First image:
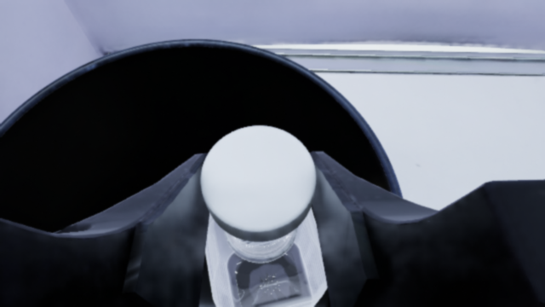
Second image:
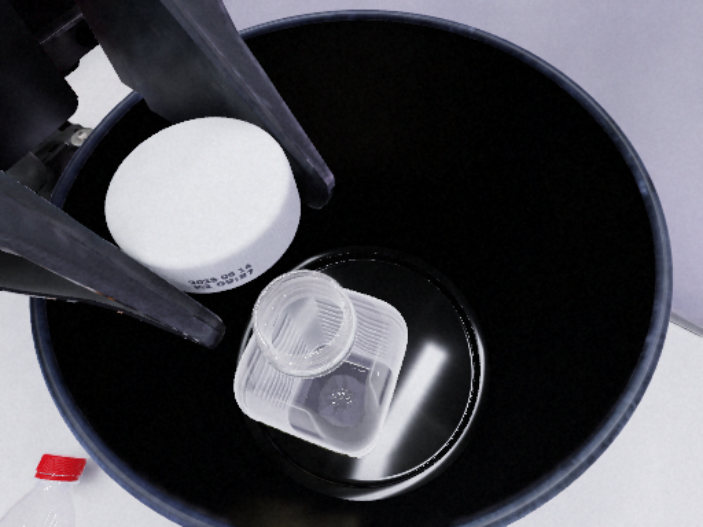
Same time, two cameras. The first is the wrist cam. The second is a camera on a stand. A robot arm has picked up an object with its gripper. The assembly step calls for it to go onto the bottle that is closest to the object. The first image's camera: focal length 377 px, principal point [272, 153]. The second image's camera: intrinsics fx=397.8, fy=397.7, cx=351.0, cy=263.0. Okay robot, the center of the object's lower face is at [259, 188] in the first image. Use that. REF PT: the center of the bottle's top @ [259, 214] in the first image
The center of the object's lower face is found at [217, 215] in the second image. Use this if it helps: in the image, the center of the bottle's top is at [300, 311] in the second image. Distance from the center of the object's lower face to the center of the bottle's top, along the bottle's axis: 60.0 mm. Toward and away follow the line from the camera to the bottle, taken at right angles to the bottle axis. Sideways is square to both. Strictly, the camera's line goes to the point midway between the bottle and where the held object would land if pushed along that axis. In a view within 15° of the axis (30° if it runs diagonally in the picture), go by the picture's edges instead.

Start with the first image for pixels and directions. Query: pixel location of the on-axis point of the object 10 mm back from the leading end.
[258, 177]
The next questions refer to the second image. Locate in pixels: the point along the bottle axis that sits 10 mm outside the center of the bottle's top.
[295, 301]
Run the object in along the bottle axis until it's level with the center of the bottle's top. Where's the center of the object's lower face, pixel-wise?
[274, 305]
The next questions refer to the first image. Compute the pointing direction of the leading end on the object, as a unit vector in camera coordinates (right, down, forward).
[0.01, 0.46, 0.89]
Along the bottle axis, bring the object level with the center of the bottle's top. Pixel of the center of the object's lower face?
[265, 233]
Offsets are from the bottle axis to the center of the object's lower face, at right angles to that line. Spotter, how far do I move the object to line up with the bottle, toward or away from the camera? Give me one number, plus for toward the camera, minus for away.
-10.1 mm
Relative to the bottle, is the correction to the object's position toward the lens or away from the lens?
Away from the lens
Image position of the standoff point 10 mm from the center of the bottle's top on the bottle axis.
[258, 208]
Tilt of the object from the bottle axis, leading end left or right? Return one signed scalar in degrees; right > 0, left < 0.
0
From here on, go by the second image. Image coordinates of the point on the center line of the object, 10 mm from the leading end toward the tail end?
[201, 190]
